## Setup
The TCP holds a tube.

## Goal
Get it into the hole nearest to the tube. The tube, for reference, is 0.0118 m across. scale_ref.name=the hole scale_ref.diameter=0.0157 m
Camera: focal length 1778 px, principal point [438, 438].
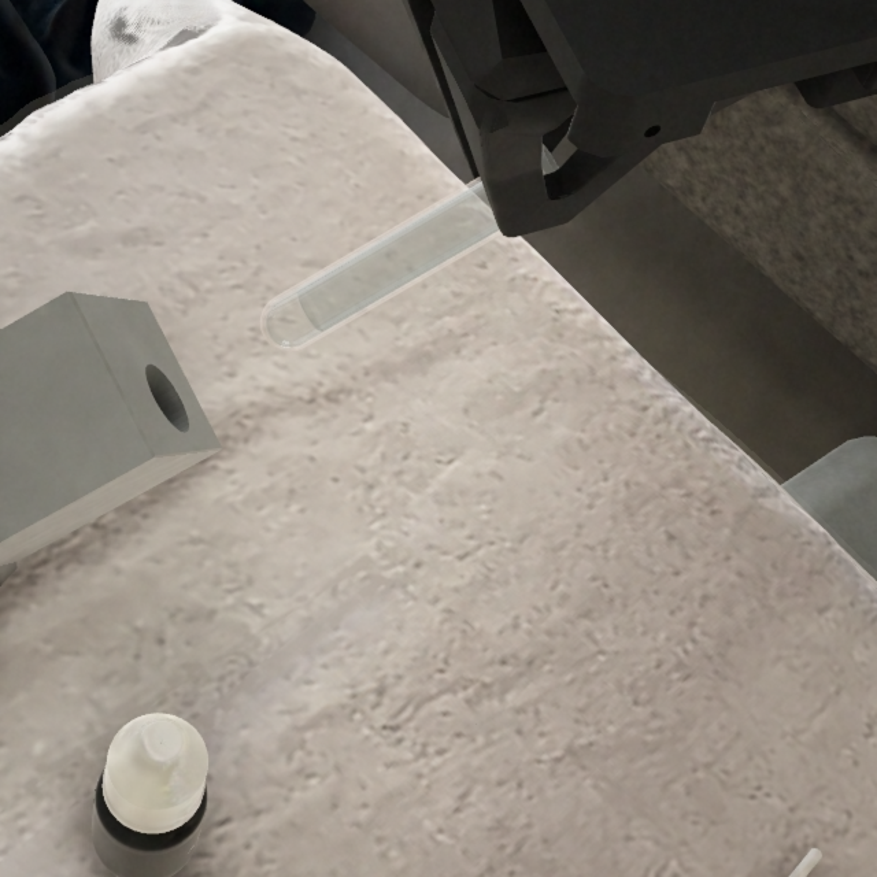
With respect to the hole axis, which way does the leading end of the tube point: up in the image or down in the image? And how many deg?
Down, 1°
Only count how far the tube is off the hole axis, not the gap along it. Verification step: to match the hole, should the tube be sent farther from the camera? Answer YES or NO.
YES
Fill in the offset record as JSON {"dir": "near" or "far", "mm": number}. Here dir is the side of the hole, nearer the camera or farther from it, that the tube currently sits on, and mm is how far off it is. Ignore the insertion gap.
{"dir": "near", "mm": 1.8}
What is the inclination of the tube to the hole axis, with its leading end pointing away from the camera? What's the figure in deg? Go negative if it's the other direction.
3
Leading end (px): [265, 336]
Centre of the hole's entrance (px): [167, 398]
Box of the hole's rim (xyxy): [145, 364, 189, 432]
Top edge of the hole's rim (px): [148, 364]
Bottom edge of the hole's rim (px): [186, 432]
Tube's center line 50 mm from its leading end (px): [479, 212]
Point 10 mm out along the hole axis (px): [209, 375]
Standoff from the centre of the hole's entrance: 24.5 mm
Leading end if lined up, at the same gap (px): [270, 341]
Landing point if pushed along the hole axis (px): [162, 394]
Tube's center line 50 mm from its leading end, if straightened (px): [483, 215]
